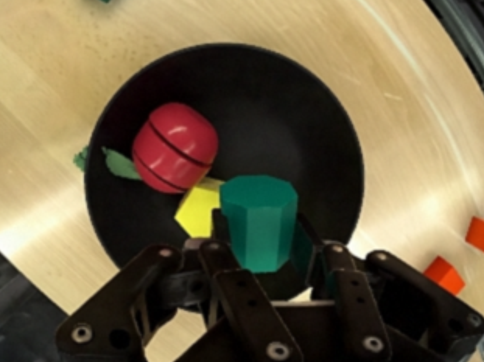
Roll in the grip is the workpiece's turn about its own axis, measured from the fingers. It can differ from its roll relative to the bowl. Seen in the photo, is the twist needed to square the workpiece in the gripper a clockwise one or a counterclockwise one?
It's a clockwise twist.
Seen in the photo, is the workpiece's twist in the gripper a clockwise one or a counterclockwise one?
It's a counterclockwise twist.
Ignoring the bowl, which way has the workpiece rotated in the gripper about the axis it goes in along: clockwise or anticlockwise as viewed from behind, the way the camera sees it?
anticlockwise
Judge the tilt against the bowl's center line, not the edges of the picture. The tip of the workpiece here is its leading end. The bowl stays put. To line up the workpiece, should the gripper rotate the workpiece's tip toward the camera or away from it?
Rotate the tip 12° away from the camera.
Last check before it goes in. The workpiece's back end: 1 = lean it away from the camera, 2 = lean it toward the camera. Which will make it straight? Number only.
2
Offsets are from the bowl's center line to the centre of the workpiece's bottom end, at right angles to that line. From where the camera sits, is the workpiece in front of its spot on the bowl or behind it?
behind
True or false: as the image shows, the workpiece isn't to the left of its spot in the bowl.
True
